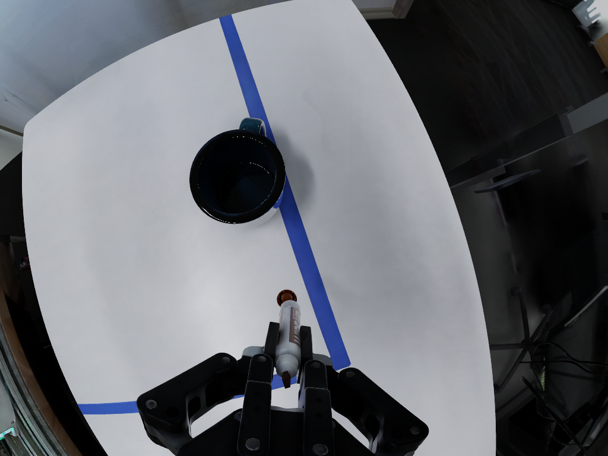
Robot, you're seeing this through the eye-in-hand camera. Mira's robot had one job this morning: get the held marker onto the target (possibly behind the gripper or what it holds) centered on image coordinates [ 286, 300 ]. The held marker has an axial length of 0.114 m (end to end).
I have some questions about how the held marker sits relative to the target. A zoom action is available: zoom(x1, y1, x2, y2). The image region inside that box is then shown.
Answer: zoom(250, 260, 350, 360)
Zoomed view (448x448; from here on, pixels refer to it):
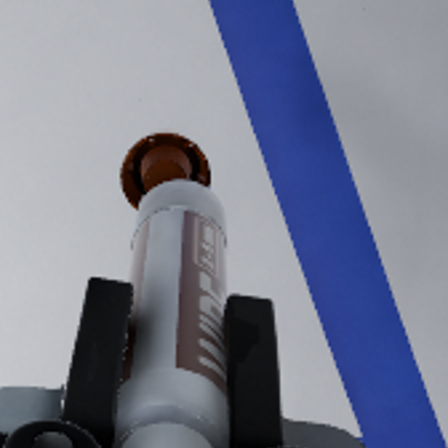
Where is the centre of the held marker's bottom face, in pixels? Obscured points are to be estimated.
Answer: x=181, y=221
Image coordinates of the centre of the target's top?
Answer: x=165, y=182
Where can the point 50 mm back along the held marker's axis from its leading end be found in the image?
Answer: x=174, y=327
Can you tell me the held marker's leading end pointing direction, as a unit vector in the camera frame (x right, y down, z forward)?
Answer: [-0.03, -0.06, 1.00]
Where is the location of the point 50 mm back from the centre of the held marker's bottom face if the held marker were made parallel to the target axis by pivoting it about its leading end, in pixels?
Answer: x=182, y=287
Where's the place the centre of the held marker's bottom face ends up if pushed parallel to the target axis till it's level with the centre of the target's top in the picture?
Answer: x=180, y=215
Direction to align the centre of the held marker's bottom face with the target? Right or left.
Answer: left
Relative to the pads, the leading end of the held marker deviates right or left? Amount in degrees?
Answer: right, 1°
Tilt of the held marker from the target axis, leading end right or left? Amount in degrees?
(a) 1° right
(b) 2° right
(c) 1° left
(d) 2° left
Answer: b
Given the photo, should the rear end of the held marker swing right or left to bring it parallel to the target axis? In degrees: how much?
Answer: right, 2°
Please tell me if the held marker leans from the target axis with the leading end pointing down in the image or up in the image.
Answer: up
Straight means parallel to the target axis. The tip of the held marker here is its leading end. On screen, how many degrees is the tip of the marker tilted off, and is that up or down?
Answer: 8°, up
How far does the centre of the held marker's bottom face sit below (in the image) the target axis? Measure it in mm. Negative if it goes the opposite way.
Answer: 7
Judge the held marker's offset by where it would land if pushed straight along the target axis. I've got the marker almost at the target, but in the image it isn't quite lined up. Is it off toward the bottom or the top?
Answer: bottom
